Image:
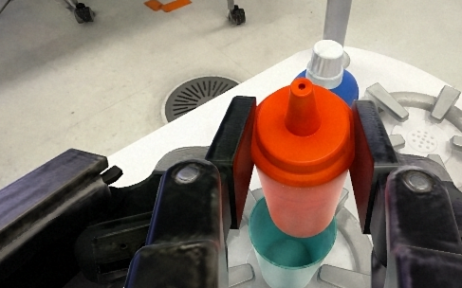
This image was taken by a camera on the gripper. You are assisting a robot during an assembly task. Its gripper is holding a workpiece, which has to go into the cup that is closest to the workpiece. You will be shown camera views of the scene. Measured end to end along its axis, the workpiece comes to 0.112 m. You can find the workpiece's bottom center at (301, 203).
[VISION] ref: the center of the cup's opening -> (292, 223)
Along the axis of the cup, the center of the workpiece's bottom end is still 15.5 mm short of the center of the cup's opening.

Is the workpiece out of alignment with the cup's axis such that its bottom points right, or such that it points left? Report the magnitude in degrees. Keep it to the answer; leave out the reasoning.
2.4 degrees right
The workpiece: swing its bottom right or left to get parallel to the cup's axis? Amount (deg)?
2.4 degrees left
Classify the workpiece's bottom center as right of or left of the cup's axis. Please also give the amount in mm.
3.3 mm right
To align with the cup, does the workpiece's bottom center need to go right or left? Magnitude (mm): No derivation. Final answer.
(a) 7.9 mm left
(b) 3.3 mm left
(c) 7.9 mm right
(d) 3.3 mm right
b
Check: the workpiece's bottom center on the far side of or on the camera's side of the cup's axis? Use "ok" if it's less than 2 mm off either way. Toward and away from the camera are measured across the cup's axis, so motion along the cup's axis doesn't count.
Far side
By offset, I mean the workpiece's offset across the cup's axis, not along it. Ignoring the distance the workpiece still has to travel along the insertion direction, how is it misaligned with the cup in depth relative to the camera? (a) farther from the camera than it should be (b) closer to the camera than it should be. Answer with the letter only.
a
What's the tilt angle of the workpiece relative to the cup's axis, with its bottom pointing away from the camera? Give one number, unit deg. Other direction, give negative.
13.1
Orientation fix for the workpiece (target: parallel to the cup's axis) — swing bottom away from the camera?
No
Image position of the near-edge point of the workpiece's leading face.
(297, 237)
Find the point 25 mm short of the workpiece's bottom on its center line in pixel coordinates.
(302, 189)
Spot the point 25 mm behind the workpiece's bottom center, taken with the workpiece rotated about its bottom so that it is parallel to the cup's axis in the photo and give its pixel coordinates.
(305, 178)
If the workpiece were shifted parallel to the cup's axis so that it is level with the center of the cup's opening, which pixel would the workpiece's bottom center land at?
(299, 216)
